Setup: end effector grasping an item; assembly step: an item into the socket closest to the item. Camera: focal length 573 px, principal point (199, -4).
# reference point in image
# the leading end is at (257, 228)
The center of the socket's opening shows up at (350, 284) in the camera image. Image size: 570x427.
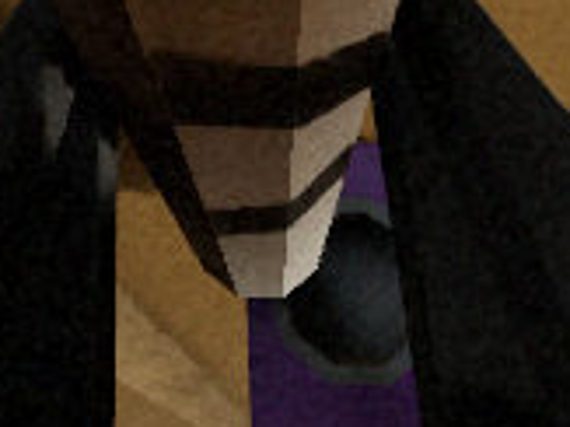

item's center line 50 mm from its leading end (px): (251, 169)
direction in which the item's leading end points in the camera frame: [0.11, 0.57, 0.82]
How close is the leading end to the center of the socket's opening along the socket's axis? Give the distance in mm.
Hard to tell from nearly end-on: about 0 to 15 mm. A look from the side would help.
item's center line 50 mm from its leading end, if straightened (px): (236, 202)
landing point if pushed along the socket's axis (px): (259, 229)
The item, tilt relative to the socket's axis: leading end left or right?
left
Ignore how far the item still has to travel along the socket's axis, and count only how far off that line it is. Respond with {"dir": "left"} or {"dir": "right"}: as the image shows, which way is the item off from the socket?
{"dir": "left"}
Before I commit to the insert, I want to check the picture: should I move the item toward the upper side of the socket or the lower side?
Move it toward the lower side in the picture.
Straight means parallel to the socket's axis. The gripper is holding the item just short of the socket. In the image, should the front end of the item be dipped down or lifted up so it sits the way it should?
up
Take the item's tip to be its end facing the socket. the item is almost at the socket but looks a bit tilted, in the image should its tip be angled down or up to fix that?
its tip should be angled up.
